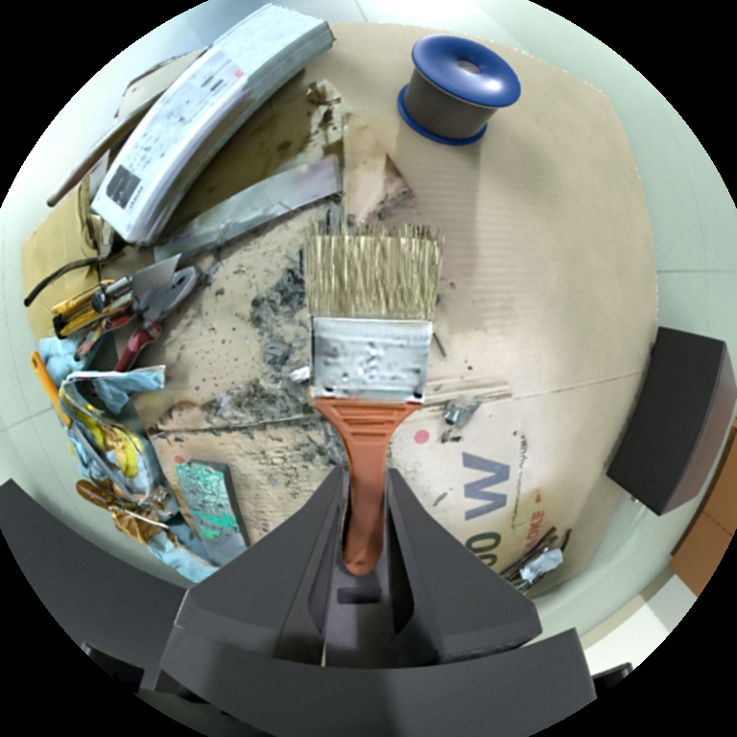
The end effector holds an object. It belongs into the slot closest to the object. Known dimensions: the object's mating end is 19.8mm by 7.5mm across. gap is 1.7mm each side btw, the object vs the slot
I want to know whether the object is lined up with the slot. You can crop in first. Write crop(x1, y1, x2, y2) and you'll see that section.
crop(270, 460, 430, 620)
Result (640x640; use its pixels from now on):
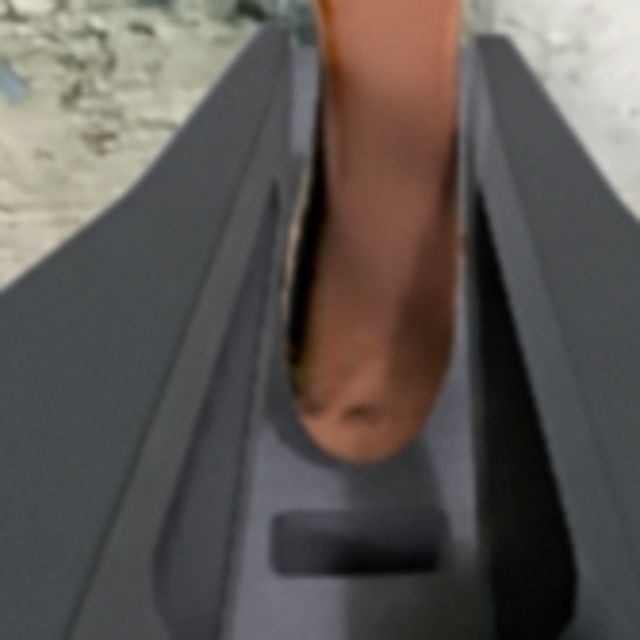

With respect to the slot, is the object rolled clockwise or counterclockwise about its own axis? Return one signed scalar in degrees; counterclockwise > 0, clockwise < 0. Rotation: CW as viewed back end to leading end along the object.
+1.4

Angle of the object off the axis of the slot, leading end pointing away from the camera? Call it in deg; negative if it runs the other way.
-0.5

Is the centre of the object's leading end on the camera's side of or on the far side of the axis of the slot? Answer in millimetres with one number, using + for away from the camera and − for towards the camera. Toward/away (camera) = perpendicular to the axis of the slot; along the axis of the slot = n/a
+12.5

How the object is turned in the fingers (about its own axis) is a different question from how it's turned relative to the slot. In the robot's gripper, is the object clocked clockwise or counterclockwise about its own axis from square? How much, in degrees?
6.8° counterclockwise
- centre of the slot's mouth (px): [360, 542]
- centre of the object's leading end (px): [363, 445]
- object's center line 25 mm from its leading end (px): [368, 331]
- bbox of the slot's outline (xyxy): [267, 506, 455, 578]
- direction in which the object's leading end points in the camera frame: [-0.04, 0.97, 0.24]
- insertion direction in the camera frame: [-0.04, 0.97, 0.25]
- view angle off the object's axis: 34.3°
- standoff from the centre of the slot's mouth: 5.6 mm
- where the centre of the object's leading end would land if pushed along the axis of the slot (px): [362, 467]
